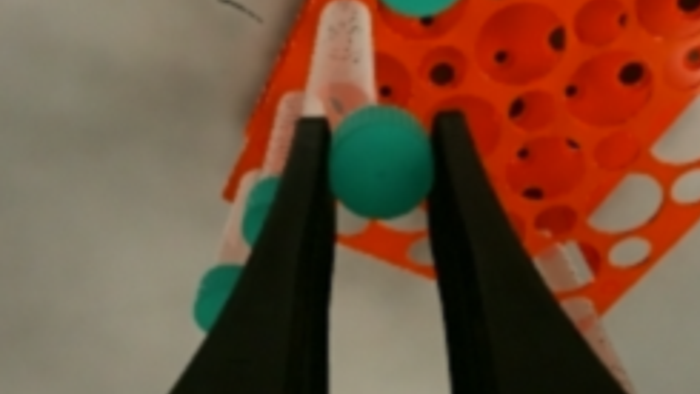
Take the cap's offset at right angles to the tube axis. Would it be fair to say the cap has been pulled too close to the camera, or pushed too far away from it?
pushed
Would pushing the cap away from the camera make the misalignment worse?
Yes
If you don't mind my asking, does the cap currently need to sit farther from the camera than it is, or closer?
closer
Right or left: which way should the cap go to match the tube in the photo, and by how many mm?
Left, 9 mm
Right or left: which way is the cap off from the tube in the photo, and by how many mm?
Right, 9 mm
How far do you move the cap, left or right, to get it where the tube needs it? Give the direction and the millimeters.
9 mm left
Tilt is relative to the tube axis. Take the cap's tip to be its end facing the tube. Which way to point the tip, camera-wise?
Toward the camera.
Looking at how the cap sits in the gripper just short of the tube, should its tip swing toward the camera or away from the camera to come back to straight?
Its tip should swing 10.7° toward the camera.
